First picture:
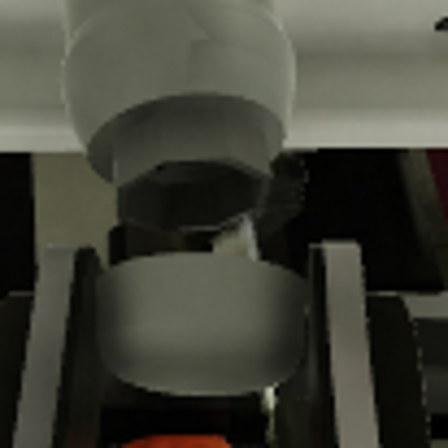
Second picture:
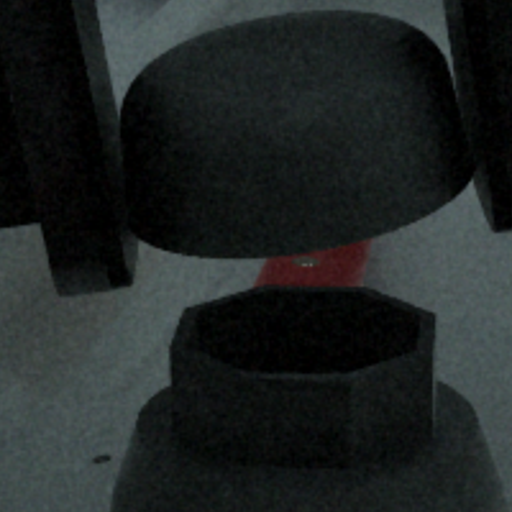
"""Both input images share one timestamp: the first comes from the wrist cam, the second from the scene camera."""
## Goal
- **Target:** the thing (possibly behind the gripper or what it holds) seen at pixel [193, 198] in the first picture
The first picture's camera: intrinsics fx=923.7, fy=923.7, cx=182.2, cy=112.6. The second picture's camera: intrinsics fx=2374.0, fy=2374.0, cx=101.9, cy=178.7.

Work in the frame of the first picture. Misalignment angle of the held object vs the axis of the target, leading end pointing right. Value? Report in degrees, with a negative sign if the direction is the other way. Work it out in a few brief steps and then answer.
Leading end at (202, 290)
10 mm back along its center line: (200, 360)
If it were straight, that would be at (210, 358)
The difference has a component of 10.1 px left
At about 7.15 px/mm, that's 10.1 / 7.15 = 1.4 mm
Its back end leans asin(1.4 / 10) = 8° that way, so its leading end points right
Answer: 8

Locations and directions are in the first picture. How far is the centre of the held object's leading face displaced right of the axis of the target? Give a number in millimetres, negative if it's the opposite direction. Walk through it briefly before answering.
Leading end at (202, 290), target at (193, 198)
Gap along the axis ≈ 14.3 mm
Pushed straight on, it lands at (191, 203)
Its miss has a component of 2.3 px left
Scale that way ≈ 6.54 px/mm
Offset = 2.3 / 6.54 = 0.4 mm
Answer: -0.4

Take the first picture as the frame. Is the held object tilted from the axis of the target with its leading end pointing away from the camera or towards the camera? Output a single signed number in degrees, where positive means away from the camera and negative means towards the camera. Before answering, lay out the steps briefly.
If it were straight, the held object would be seen about 69° from end-on
It's seen about 72° from end-on
Its back end leans 72 - 69 = 3° away from the camera, so its leading end points towards the camera
Answer: -3

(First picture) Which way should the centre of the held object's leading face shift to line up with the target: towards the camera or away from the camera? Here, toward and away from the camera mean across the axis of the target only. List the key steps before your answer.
The first picture: leading end at (202, 290), target at (193, 198)
The second picture: leading end at (298, 185), target at (304, 330)
Let g be the gap along the axis, d the offset away from the first picture's camera, and s the offset to the right in the first picture
s ≈ -0.4 mm
In the first picture it looks 13.4 mm out along the axis: 0.89 g + 0.46 d = 13.4
In the second picture it looks 12.7 mm out along the axis: 0.93 g - 0.36 d + 0.01 s = 12.7
Solving: g = 14.3 mm, d = 1.5 mm
Answer: Towards
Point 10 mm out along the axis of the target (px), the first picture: (200, 259)
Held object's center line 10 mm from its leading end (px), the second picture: (280, 79)
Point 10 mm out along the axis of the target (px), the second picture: (303, 225)
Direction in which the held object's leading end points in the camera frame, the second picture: [0.18, 0.92, 0.34]
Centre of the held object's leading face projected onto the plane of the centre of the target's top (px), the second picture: (301, 337)
